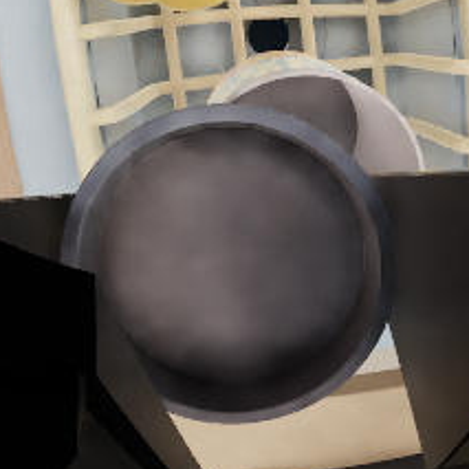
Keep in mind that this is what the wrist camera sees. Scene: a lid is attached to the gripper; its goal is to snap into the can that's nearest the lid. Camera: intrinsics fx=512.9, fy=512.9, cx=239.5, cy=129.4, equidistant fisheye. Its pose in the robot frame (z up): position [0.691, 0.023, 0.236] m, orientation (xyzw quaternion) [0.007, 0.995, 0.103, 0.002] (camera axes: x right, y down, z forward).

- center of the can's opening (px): [306, 196]
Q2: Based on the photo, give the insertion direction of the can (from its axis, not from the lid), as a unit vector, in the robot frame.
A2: [0.00, 0.00, -1.00]
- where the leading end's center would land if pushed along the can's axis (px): [231, 224]
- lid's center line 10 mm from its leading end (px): [225, 277]
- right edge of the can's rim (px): [421, 177]
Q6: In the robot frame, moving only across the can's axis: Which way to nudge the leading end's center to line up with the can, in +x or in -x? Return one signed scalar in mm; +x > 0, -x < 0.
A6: -18.6
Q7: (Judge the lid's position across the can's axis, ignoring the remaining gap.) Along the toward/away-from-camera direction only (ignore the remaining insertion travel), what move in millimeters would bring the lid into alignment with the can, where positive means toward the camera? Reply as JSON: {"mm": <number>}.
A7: {"mm": 4.7}
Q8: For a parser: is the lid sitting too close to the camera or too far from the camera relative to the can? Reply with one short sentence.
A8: It is too far from the camera.
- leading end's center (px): [229, 263]
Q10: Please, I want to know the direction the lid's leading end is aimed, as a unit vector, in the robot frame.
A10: [-0.04, 0.18, -0.98]
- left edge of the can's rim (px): [185, 212]
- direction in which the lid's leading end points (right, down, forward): [0.04, -0.02, 1.00]
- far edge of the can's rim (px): [317, 299]
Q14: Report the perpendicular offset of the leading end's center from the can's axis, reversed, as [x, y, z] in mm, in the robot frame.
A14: [-18.6, -7.3, 0.0]
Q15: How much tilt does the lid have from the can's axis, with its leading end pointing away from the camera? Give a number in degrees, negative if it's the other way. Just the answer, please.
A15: 11
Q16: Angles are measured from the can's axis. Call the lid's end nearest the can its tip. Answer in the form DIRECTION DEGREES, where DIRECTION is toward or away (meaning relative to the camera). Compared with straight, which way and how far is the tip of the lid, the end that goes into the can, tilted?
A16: away 11
